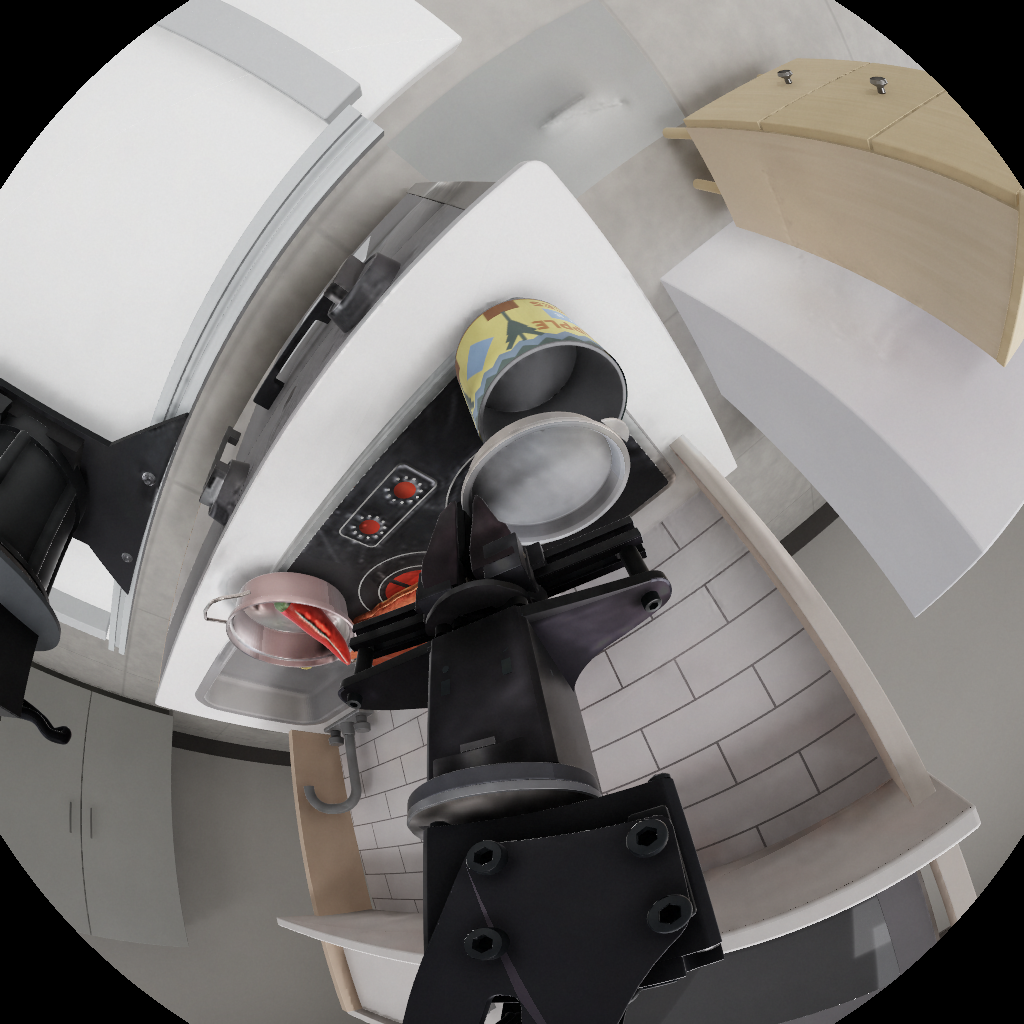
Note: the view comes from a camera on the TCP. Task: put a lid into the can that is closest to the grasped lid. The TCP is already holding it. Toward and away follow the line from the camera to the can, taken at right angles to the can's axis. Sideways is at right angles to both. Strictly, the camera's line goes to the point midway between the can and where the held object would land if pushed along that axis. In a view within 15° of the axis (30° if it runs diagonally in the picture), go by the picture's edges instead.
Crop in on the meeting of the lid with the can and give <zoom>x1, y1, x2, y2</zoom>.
<zoom>390, 210, 760, 580</zoom>
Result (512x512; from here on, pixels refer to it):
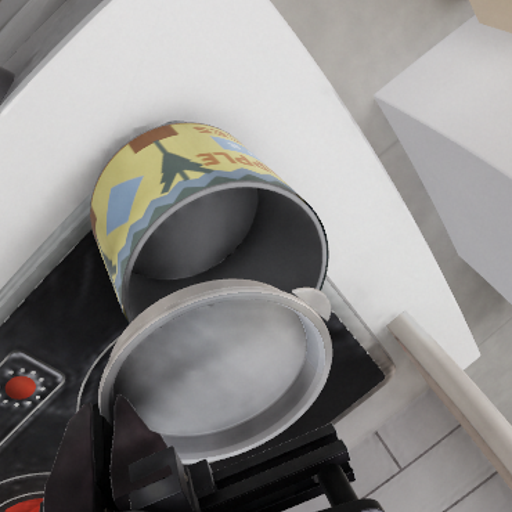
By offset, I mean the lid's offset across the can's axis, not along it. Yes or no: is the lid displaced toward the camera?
No
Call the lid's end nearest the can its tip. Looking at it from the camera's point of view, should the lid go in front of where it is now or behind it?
front
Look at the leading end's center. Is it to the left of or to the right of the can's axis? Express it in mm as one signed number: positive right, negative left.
-16
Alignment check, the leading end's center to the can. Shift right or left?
Right
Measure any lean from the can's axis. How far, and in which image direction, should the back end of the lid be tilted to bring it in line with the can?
3.4° to the right
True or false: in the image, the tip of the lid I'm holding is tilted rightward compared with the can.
True
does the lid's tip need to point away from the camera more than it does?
yes
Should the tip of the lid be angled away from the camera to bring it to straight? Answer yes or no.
yes
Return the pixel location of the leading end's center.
[210, 364]
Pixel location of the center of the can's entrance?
[230, 282]
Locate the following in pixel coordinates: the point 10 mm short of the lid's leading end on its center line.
[221, 390]
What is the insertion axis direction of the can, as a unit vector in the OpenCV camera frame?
[-0.27, -0.70, 0.66]
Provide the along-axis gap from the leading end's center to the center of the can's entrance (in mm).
16
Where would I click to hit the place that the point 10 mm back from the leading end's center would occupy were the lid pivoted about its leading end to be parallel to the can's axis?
[222, 388]
